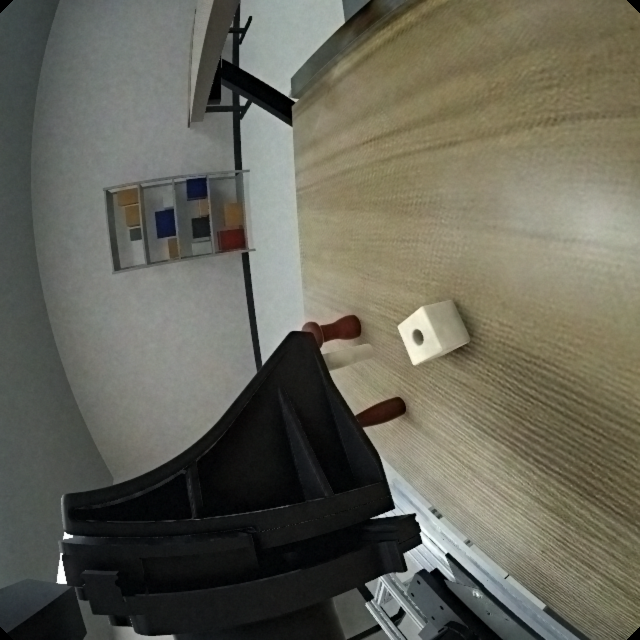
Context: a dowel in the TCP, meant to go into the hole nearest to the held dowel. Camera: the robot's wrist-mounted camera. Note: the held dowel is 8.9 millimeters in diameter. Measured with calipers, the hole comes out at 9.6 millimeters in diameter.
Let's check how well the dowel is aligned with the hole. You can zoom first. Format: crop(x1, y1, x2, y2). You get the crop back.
crop(290, 250, 430, 390)
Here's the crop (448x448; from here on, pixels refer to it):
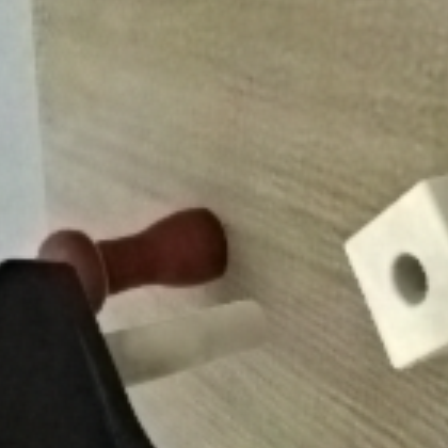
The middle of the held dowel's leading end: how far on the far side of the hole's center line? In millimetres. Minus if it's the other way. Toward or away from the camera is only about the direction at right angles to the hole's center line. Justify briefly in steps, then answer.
Leading end at (250, 324), hole at (407, 280)
Gap along the axis ≈ 36.1 mm
Pushed straight in, it lands at (406, 279)
Its miss has a component of 0.3 px to the far side
Scale that way ≈ 3.34 px/mm
Offset = 0.3 / 3.34 = 0.1 mm
Final answer: 0.1
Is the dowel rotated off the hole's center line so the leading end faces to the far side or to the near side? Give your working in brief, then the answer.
If it were straight, the dowel would be seen about 60° from end-on
It's seen about 45° from end-on
Its rear end leans 60 - 45 = 15° to the near side, so its leading end points to the far side
Final answer: Far side
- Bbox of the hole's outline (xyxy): [389, 253, 425, 306]
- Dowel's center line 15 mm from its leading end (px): (186, 342)
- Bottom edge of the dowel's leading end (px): (257, 349)
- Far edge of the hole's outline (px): (391, 285)
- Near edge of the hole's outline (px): (424, 275)
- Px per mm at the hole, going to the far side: 3.3
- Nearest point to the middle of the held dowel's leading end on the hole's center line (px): (251, 325)
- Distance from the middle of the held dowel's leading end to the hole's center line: 0.2 mm
